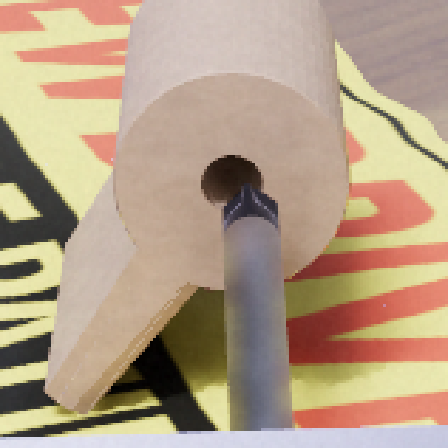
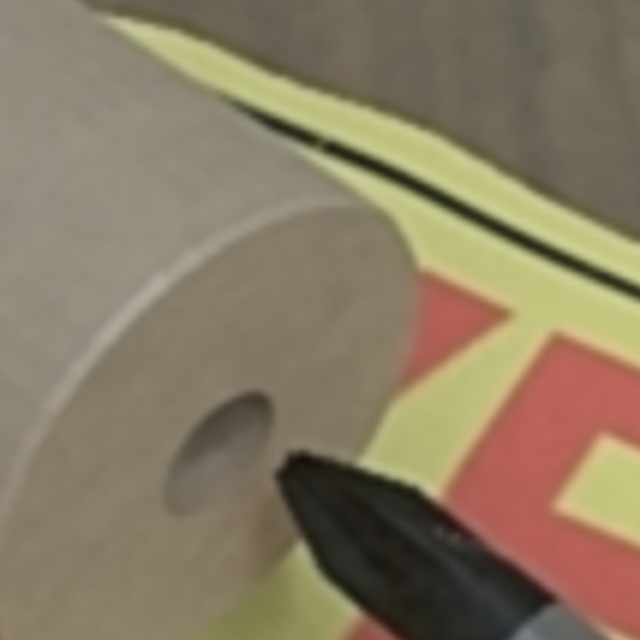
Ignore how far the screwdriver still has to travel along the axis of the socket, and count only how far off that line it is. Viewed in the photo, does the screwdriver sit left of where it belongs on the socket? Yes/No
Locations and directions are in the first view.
No
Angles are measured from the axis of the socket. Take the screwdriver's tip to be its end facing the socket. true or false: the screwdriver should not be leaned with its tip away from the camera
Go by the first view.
false
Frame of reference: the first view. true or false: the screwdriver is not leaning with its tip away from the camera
true
